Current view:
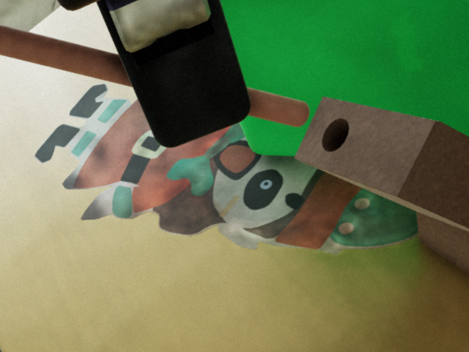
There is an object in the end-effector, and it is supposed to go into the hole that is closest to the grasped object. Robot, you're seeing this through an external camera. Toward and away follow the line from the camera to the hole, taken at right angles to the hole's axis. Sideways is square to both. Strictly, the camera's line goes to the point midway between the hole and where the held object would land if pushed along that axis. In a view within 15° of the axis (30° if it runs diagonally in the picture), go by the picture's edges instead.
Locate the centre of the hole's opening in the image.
x=335, y=135
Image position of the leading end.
x=306, y=115
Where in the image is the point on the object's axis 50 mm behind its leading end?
x=93, y=63
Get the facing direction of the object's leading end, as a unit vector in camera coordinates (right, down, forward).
[0.96, 0.18, 0.19]
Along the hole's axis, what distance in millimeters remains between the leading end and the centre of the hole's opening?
6.0 mm
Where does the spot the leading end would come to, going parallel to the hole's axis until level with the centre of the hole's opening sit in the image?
x=325, y=125
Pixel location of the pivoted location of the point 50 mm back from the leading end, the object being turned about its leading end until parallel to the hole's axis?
x=116, y=25
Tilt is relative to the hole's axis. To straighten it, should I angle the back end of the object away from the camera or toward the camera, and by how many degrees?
Toward the camera, 11 degrees
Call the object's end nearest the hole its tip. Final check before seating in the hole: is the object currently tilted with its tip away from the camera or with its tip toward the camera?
It is tilted with its tip 11° toward the camera.
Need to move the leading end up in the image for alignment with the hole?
No
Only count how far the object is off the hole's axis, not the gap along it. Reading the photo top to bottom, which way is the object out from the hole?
Toward the top
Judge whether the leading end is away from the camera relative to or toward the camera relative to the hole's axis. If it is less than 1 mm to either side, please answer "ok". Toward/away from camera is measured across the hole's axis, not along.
Away
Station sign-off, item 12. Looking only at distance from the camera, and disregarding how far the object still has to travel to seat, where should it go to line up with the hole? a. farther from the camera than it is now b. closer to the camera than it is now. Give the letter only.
b
